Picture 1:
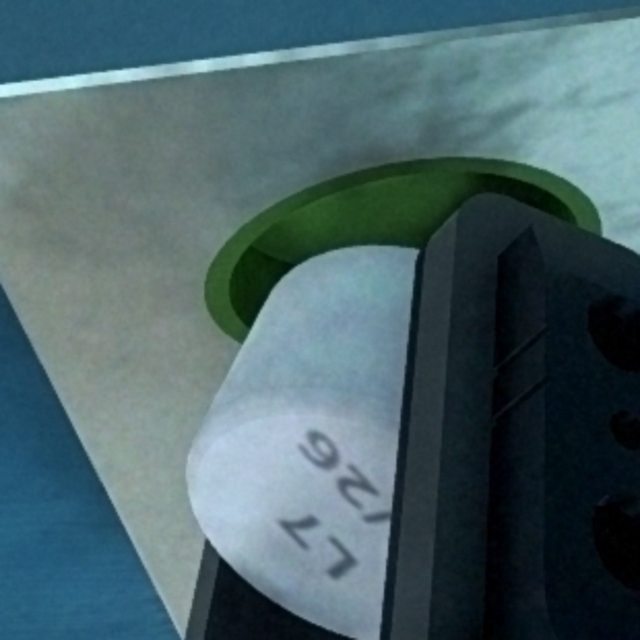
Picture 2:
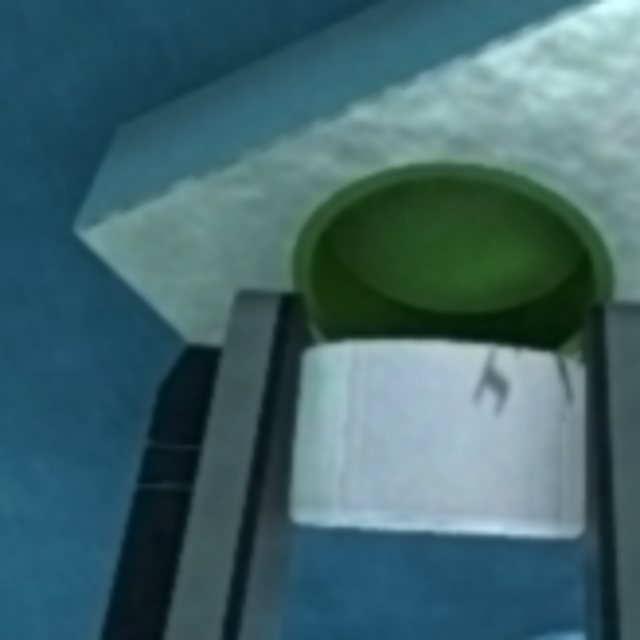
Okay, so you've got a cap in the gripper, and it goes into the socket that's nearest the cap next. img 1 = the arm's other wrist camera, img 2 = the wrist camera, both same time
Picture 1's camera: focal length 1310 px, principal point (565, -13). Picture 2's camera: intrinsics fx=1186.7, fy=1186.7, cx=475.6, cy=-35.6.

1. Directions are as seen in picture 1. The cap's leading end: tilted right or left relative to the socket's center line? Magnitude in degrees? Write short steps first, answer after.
Leading end at (422, 375)
10 mm back along its center line: (386, 462)
If it were straight, that would be at (439, 480)
The difference has a component of 49.3 px left
At about 11.59 px/mm, that's 49.3 / 11.59 = 4.3 mm
Its tail end leans asin(4.3 / 10) = 25° that way, so its leading end points right
So: Right, 25°
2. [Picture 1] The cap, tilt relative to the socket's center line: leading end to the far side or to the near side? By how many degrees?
Far side, 19°
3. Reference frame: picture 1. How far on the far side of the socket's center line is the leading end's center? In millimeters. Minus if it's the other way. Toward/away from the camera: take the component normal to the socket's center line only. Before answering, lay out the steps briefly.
Picture 1: leading end at (422, 375), socket at (409, 272)
Picture 2: leading end at (444, 361), socket at (452, 283)
Let g be the gap along the axis, d the offset away from picture 1's camera, and s the offset to the right in picture 1
s ≈ -0.4 mm
In picture 1 it looks 9.5 mm out along the axis: 0.88 g + 0.48 d = 9.5
In picture 2 it looks 8.6 mm out along the axis: 0.74 g - 0.41 d - 0.53 s = 8.6
Solving: g = 11.1 mm, d = -0.5 mm
So: -0.5
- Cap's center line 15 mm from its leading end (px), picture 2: (436, 506)
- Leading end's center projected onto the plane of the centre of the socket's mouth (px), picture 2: (451, 286)
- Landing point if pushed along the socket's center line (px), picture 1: (405, 270)
